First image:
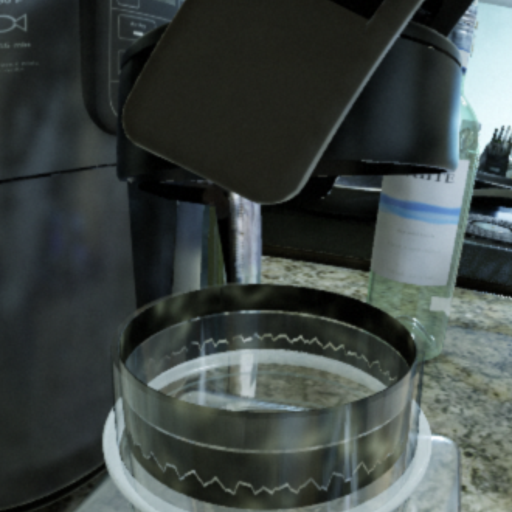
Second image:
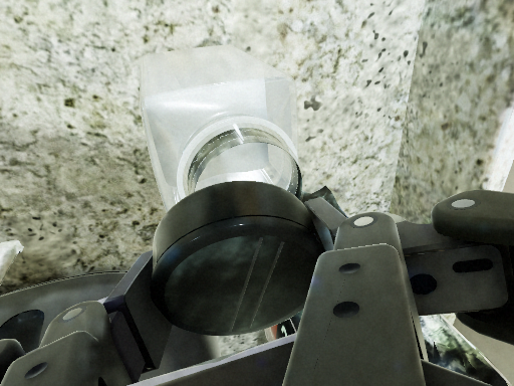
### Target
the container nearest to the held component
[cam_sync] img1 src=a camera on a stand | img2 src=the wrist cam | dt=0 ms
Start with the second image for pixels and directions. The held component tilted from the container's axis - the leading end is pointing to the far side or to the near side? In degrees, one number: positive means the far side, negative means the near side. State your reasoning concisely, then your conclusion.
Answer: Leading end at (235, 242)
10 mm back along its center line: (239, 265)
If it were straight, that would be at (242, 261)
The difference has a component of 2.3 px to the far side
At about 2.26 px/mm, that's 2.3 / 2.26 = 1.0 mm
Its rear end leans asin(1.0 / 10) = 6° that way, so its leading end points to the near side
=> -6
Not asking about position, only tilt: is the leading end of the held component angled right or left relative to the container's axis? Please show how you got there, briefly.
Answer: Leading end at (235, 242)
10 mm back along its center line: (239, 265)
If it were straight, that would be at (242, 261)
The difference has a component of 4.6 px left
At about 3.11 px/mm, that's 4.6 / 3.11 = 1.5 mm
Its rear end leans asin(1.5 / 10) = 9° that way, so its leading end points right
=> Right
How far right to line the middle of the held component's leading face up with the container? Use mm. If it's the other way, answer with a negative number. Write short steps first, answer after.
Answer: Leading end at (235, 242), container at (250, 195)
Gap along the axis ≈ 23.0 mm
Pushed straight on, it lands at (222, 208)
Its miss has a component of 31.2 px left
Scale that way ≈ 2.47 px/mm
Offset = 31.2 / 2.47 = 12.6 mm
=> 12.6
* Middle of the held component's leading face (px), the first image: (287, 171)
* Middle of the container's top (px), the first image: (268, 331)
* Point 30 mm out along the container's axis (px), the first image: (283, 130)
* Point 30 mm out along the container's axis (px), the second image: (275, 239)
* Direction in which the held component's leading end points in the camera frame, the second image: [-0.18, -0.62, 0.76]
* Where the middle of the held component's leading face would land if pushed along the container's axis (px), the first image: (277, 303)
